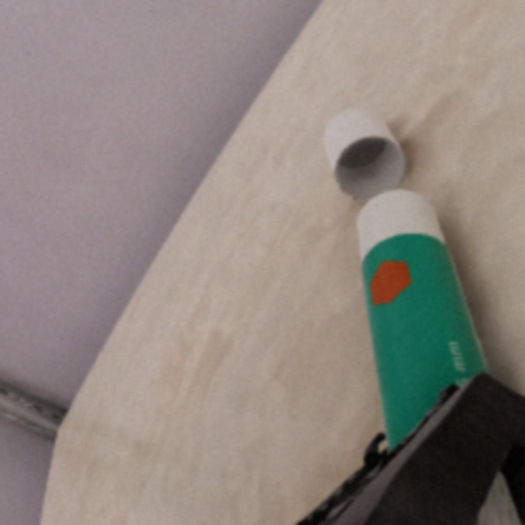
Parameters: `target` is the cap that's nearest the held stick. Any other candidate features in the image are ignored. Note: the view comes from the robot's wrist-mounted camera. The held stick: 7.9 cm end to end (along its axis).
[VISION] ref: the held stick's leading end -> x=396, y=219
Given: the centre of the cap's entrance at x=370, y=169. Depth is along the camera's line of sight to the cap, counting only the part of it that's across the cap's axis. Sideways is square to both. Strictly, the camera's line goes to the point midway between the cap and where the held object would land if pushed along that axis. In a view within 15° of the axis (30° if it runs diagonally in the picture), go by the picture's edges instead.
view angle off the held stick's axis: 40°
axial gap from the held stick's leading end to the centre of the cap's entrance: 23.8 mm
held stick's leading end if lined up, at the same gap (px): x=393, y=214
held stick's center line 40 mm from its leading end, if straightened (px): x=454, y=332
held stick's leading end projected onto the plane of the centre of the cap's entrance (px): x=373, y=174
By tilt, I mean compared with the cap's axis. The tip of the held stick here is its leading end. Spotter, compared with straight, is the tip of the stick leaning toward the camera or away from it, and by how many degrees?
Toward the camera, 5°
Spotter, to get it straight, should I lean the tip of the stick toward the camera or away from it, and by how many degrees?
Away from the camera, 5°
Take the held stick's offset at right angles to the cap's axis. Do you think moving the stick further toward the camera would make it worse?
No
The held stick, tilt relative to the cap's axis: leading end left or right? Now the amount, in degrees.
right, 9°
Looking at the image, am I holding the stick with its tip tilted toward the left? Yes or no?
No
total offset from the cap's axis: 1.8 mm
